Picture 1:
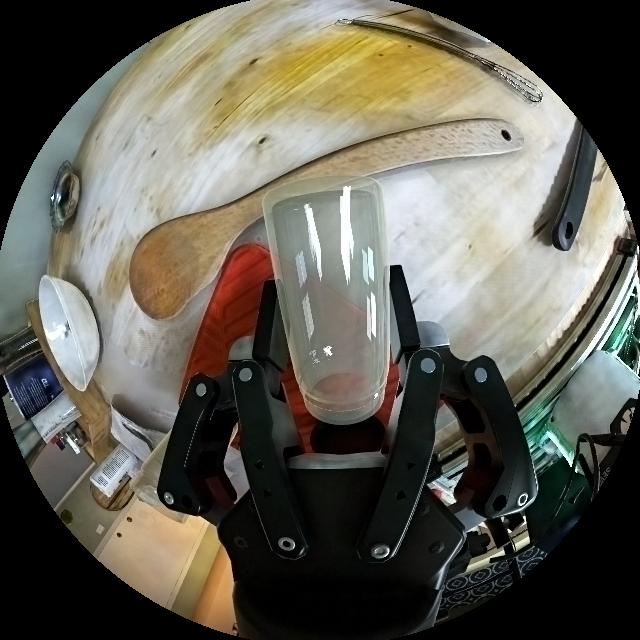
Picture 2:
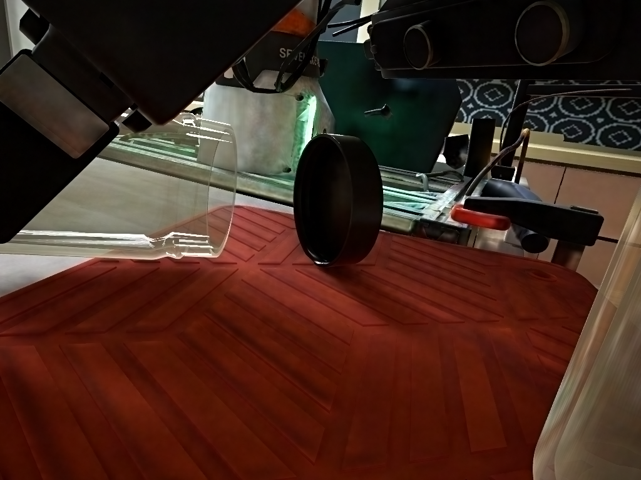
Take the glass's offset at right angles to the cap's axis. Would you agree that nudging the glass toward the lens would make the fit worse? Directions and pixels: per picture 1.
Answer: Yes

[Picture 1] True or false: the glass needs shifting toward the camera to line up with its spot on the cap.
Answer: False

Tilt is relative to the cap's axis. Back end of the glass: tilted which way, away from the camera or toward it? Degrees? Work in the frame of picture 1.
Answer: Toward the camera, 6.7°
